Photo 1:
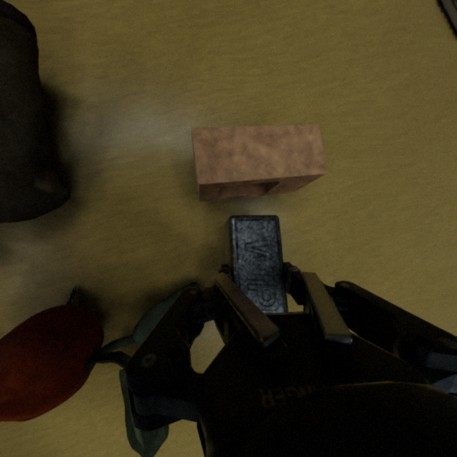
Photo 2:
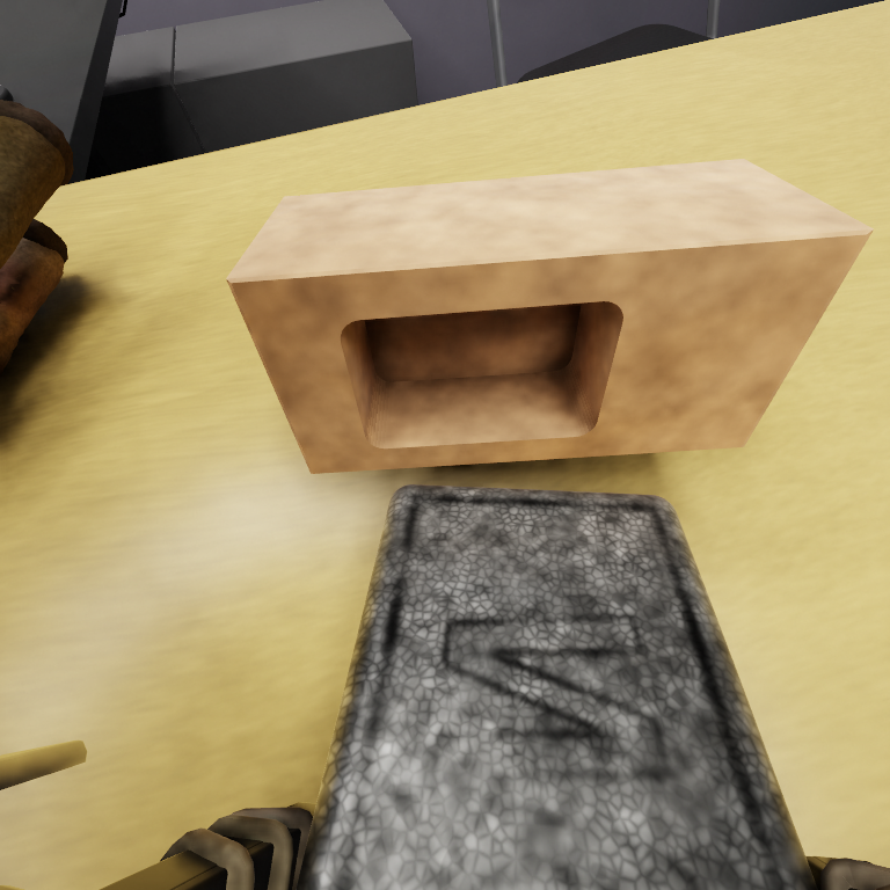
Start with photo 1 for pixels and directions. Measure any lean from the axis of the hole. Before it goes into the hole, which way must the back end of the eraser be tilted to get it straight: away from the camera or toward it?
The back end must be tilted 5.5° away from the camera.
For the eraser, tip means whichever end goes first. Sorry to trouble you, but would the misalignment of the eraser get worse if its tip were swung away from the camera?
Yes
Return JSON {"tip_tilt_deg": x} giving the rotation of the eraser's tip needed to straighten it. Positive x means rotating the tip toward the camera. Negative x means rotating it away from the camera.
{"tip_tilt_deg": 5.5}
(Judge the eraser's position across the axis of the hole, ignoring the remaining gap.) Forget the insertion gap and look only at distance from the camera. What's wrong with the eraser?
Too far from the camera.
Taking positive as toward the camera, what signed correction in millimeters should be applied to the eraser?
+21.0 mm
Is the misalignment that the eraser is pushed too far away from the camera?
Yes
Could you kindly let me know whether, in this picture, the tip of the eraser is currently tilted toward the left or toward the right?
The tip is tilted toward the right.
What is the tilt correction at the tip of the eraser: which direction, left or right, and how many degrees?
Left, 4.5°
